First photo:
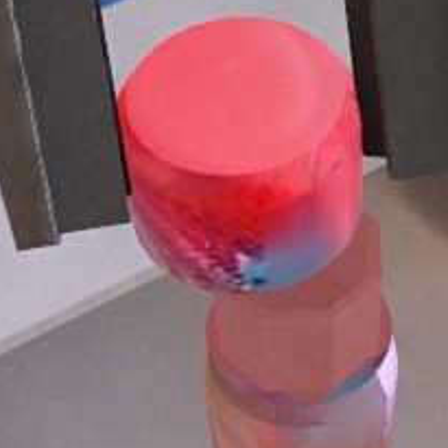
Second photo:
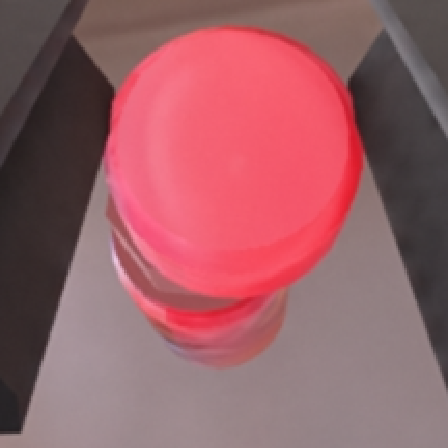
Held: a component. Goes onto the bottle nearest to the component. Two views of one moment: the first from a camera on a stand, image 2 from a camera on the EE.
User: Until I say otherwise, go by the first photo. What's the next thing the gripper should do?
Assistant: Shift the component 6.0 mm right and 1.0 mm toward the camera. Then guide it straight on.

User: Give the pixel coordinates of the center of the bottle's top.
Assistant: (296, 250)

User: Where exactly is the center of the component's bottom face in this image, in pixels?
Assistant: (246, 203)

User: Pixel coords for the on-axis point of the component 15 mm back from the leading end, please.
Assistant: (237, 119)

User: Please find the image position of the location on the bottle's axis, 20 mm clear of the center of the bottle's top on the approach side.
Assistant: (293, 145)

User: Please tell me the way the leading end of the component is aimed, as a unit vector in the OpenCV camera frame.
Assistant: [0.09, 0.54, 0.83]

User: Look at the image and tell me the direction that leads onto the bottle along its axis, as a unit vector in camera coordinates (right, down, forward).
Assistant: [0.08, 0.54, 0.84]

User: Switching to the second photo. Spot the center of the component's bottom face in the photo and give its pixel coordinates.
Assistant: (235, 184)

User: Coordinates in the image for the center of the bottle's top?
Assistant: (192, 191)

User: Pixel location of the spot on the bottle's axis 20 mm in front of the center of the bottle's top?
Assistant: (181, 145)

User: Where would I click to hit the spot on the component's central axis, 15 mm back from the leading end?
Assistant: (234, 148)

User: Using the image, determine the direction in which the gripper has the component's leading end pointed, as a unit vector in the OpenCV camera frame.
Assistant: [-0.05, 0.32, 0.95]

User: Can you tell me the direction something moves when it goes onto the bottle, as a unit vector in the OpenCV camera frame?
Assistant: [-0.03, 0.33, 0.94]

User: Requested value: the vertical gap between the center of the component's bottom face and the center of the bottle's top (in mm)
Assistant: 8.8 mm

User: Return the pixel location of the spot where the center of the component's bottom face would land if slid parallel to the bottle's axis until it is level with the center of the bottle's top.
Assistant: (237, 202)

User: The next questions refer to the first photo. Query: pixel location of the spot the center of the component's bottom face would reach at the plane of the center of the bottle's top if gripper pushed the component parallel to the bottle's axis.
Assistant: (249, 246)
